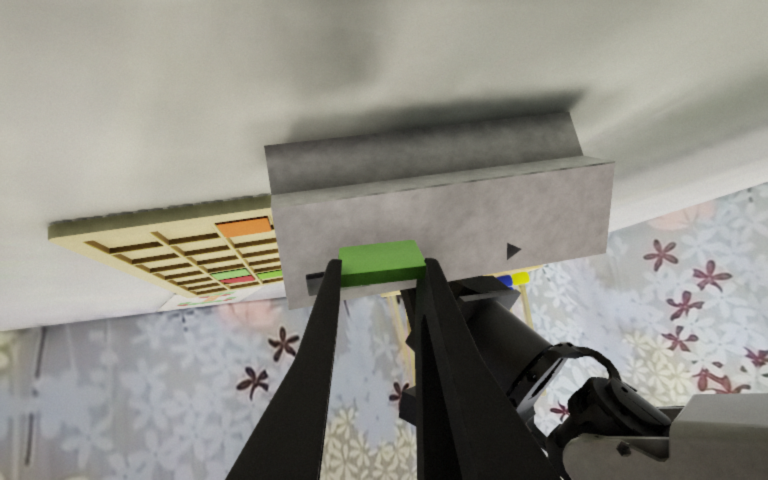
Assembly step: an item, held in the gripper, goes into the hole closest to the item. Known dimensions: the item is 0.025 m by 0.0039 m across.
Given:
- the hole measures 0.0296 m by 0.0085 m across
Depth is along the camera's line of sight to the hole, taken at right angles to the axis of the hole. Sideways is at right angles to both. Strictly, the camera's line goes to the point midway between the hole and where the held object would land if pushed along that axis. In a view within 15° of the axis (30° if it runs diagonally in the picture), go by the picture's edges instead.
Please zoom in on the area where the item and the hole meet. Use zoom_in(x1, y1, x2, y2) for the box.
zoom_in(260, 130, 460, 330)
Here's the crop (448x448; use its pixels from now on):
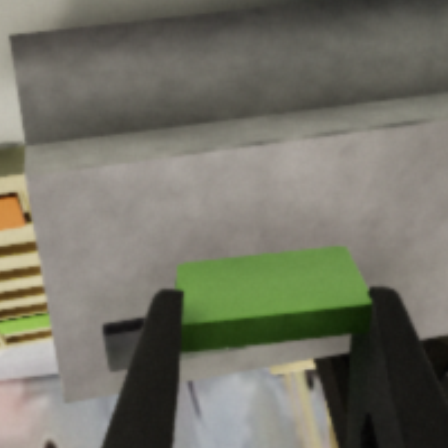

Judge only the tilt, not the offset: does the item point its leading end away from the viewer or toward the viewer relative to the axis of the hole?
away

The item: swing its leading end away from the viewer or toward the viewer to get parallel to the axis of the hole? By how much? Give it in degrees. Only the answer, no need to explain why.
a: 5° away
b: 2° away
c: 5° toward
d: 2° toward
c

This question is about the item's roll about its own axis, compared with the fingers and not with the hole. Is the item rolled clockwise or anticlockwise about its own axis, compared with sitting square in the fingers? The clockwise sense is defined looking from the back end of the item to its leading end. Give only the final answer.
anticlockwise

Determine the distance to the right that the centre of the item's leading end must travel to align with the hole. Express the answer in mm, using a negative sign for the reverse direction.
-13.6

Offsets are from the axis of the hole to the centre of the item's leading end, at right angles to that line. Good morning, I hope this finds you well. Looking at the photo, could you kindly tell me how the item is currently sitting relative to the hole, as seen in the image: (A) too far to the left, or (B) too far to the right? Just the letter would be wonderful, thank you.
B

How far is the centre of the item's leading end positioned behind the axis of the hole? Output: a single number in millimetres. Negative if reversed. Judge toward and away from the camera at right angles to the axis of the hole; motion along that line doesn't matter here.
-9.9

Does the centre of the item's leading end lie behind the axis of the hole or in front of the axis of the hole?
in front

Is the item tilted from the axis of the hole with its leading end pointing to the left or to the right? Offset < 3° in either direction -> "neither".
right
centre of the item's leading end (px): [263, 265]
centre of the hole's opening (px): [197, 333]
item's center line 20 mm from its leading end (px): [273, 314]
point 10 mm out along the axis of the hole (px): [207, 358]
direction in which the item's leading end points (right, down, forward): [-0.08, -0.29, 0.95]
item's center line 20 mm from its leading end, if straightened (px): [297, 316]
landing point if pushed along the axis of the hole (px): [247, 242]
